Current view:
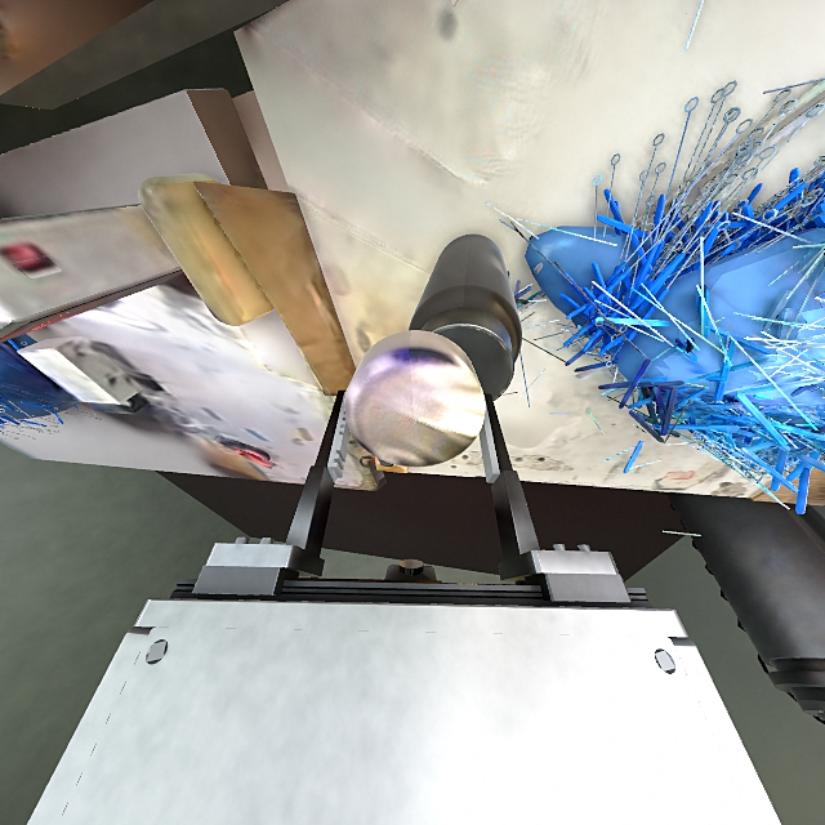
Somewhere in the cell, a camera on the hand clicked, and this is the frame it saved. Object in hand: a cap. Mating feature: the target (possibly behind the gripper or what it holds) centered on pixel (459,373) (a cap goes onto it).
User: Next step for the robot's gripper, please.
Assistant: Swing the cap's tail end 8° left and 10° away from the camera, pivoting on its leading end. Shift the cap 22.7 mm right and 8.0 mm towards the camera. Then guide it straight on.

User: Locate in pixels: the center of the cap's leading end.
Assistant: (415, 391)

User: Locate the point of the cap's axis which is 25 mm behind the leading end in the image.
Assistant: (414, 416)

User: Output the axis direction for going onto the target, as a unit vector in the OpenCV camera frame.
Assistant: [0.18, -0.68, 0.71]

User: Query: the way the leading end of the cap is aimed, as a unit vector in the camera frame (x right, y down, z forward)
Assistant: [0.03, -0.57, 0.82]

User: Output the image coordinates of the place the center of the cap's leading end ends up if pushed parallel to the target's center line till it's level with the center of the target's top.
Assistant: (419, 377)
